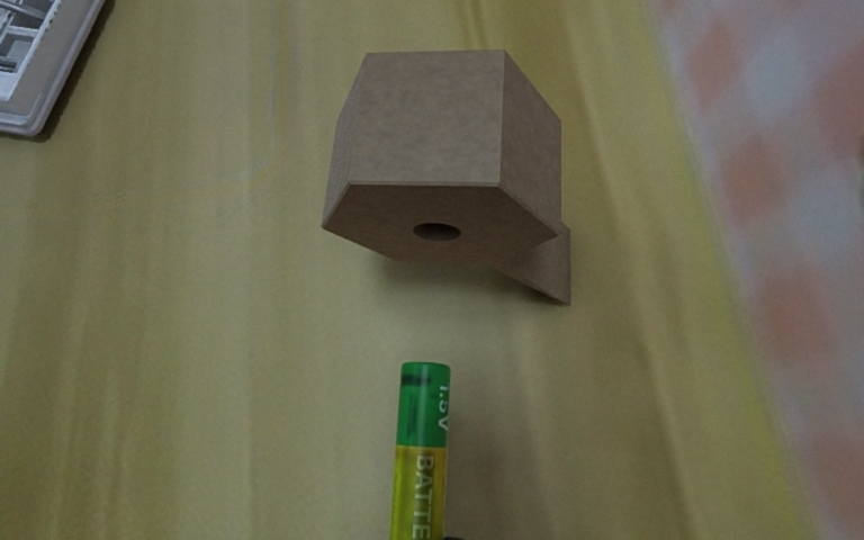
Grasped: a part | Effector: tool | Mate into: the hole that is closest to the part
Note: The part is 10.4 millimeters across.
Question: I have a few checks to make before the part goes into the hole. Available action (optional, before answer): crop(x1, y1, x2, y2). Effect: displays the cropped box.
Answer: crop(200, 120, 620, 540)
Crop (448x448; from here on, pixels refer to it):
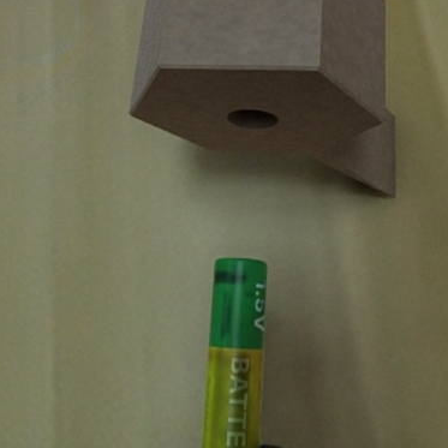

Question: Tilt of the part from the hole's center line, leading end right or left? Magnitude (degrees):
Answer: Left, 1 deg

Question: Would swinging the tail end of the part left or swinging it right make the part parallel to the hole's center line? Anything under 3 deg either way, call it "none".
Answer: none

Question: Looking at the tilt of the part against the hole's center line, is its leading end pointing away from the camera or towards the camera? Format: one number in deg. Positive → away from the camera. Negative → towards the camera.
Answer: 1

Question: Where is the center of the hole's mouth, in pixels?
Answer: (252, 119)

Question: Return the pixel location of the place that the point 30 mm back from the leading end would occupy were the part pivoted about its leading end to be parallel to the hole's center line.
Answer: (228, 429)

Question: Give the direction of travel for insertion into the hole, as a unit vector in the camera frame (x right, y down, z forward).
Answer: [0.08, -0.96, 0.28]

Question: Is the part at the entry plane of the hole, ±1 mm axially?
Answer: No

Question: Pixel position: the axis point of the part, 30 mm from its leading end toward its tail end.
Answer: (231, 430)

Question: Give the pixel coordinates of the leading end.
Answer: (241, 260)

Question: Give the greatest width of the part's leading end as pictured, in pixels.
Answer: 53 px

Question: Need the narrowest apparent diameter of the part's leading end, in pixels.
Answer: 6 px

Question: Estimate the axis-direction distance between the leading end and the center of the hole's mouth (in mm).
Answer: 30.7 mm

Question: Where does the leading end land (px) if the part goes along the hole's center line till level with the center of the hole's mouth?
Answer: (252, 114)

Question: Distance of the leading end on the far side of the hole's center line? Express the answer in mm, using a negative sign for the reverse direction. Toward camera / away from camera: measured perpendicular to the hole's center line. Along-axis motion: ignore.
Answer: -2.9
